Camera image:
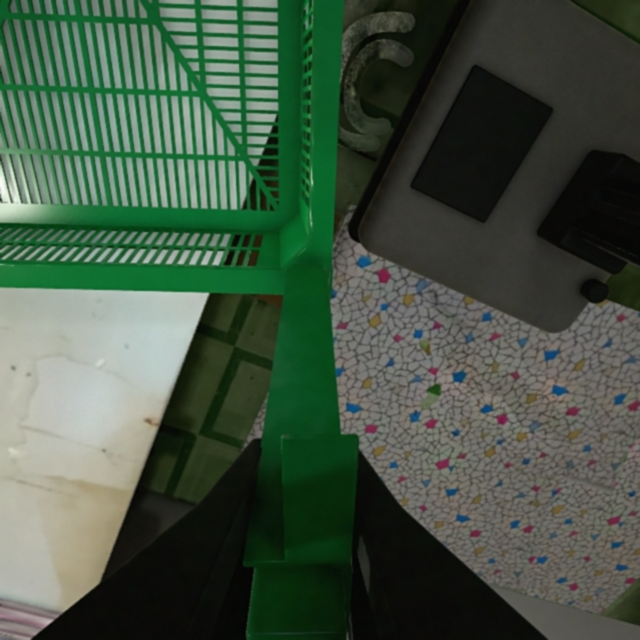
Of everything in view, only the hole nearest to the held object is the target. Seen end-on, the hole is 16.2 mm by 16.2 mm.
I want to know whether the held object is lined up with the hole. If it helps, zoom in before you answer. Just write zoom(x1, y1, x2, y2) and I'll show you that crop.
zoom(250, 220, 350, 320)
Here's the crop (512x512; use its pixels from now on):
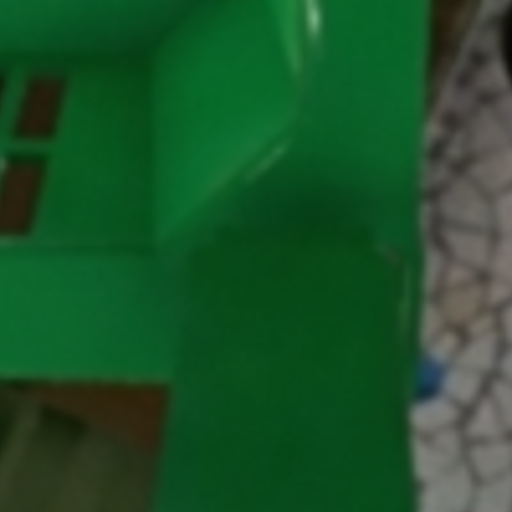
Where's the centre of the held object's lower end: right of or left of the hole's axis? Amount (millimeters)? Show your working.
Leading end at x=297, y=300, hole at x=328, y=323
Gap along the axis ≈ 6.1 mm
Pushed straight in, it lands at x=297, y=279
Its miss has a component of 31.7 px left
Scale that way ≈ 9.9 px/mm
Offset = 31.7 / 9.9 = 3.2 mm
Final answer: 3.2 mm left
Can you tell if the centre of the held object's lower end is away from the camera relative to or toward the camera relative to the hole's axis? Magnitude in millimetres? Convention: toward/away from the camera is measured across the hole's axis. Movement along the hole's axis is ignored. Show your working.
Leading end at x=297, y=300, hole at x=328, y=323
Gap along the axis ≈ 6.1 mm
Pushed straight in, it lands at x=297, y=279
Its miss has a component of 43.0 px toward the camera
Scale that way ≈ 9.34 px/mm
Offset = 43.0 / 9.34 = 4.6 mm
Final answer: 4.6 mm toward
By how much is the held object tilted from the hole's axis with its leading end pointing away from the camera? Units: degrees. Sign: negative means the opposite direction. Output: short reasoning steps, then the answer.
If it were straight, the held object would be seen about 20° from end-on
It's seen about 21° from end-on
Its back end leans 21 - 20 = 1° away from the camera, so its leading end points toward the camera
Final answer: -1
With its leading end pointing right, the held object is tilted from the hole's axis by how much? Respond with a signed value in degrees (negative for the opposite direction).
0
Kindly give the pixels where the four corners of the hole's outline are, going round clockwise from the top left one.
x=250, y=244, x=411, y=249, x=404, y=398, x=248, y=394
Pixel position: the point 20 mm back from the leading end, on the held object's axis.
x=294, y=379
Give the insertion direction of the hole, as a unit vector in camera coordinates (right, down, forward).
[-0.01, -0.42, 0.91]
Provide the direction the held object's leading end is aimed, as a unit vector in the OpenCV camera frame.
[-0.01, -0.44, 0.90]
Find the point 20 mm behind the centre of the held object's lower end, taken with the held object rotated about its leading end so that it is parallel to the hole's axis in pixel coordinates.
x=294, y=375
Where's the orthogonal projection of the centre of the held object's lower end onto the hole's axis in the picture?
x=328, y=344
